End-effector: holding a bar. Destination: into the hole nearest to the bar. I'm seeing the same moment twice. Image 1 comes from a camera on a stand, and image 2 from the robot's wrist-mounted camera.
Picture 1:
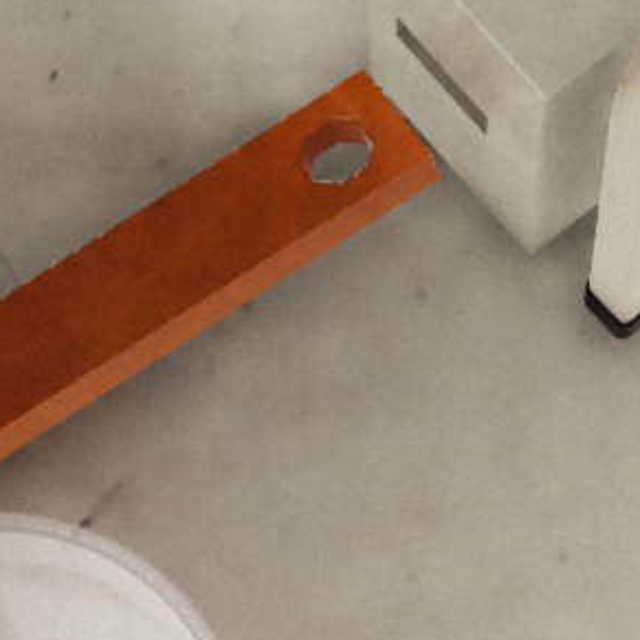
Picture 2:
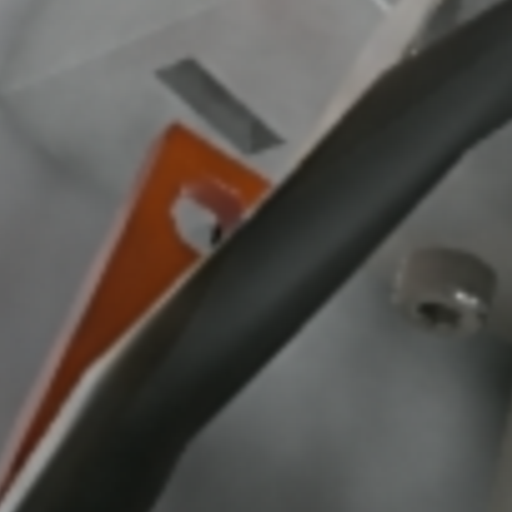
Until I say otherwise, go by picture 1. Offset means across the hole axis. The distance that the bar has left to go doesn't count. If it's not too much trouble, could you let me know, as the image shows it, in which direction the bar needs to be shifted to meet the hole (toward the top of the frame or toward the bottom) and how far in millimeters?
Toward the top of the frame, 2.3 mm

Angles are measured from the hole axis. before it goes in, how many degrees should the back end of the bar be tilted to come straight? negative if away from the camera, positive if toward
+5°

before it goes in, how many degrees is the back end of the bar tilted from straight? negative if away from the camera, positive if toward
-5°

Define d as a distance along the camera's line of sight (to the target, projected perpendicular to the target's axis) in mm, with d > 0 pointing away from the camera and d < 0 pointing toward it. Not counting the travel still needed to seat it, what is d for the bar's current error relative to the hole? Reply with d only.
-2.5

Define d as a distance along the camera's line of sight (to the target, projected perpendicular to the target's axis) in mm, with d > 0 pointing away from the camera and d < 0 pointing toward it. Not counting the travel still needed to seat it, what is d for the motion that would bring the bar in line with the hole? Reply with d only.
2.5

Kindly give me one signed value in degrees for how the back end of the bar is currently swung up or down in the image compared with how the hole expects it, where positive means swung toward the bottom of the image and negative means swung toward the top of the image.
-5°

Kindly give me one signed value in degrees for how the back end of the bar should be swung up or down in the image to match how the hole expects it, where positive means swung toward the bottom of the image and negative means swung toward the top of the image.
+5°
